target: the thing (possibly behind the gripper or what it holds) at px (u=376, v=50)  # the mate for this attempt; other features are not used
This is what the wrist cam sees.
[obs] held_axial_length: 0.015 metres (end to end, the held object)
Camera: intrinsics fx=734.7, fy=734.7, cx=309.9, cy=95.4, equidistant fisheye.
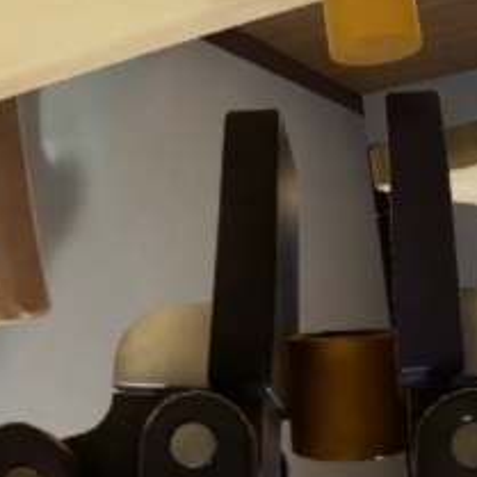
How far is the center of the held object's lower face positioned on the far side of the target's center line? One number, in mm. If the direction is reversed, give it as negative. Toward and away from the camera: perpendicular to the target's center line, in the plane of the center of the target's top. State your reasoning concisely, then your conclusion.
Leading end at (346, 333), target at (376, 50)
Gap along the axis ≈ 34.2 mm
Pushed straight on, it lands at (315, 77)
Its miss has a component of 18.3 px further from the camera
Scale that way ≈ 2.28 px/mm
Offset = 18.3 / 2.28 = 8.0 mm
Answer: 8.0

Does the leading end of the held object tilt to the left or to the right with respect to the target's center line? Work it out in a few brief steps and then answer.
Leading end at (346, 333)
10 mm back along its center line: (349, 409)
If it were straight, that would be at (355, 409)
The difference has a component of 5.4 px to the left
At about 7.84 px/mm, that's 5.4 / 7.84 = 0.7 mm
Its tail end leans asin(0.7 / 10) = 4° that way, so its leading end points to the right
Answer: Right

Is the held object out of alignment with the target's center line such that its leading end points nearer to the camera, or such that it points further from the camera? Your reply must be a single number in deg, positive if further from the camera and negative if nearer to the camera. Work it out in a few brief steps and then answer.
Leading end at (346, 333)
10 mm back along its center line: (349, 409)
If it were straight, that would be at (355, 409)
The difference has a component of 0.0 px further from the camera
At about 1.31 px/mm, that's 0.0 / 1.31 = 0.0 mm
Its tail end leans asin(0.0 / 10) = 0° that way
Answer: 0
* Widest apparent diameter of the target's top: 92 px
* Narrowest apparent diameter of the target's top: 28 px
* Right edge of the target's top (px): (422, 44)
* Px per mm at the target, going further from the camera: 2.5
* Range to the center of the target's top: 9.2 cm
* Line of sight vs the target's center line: 72 degrees
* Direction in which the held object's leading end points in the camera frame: [-0.04, -0.97, 0.26]
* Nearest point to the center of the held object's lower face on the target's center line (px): (414, 329)
